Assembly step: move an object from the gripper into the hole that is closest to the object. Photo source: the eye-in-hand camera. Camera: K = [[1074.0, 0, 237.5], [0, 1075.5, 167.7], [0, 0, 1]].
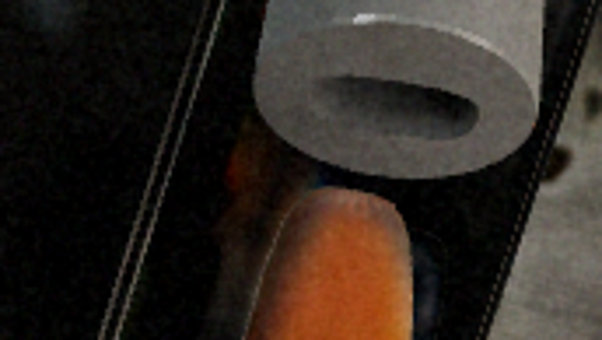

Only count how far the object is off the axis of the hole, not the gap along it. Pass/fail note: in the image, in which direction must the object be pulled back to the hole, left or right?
Right
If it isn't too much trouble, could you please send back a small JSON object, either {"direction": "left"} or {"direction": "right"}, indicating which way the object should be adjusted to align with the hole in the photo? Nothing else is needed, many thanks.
{"direction": "right"}
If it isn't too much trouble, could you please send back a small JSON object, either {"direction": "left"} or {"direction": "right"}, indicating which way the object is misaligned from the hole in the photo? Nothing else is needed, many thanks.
{"direction": "left"}
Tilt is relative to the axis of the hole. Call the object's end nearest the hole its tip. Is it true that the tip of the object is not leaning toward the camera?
No
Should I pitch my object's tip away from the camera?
Yes.
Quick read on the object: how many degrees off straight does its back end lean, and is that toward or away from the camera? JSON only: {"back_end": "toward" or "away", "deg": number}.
{"back_end": "away", "deg": 13.5}
